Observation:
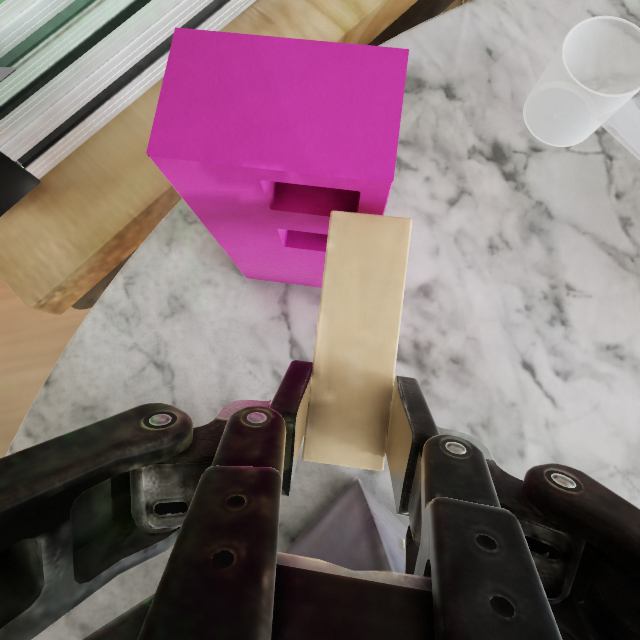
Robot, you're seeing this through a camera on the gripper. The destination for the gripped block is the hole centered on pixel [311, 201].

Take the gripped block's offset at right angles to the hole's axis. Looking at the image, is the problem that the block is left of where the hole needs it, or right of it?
It's right of it.
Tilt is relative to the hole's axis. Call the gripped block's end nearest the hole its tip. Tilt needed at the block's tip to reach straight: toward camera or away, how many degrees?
Away, 9°
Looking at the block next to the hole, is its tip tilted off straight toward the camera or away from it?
Its tip is tilted off toward the camera.
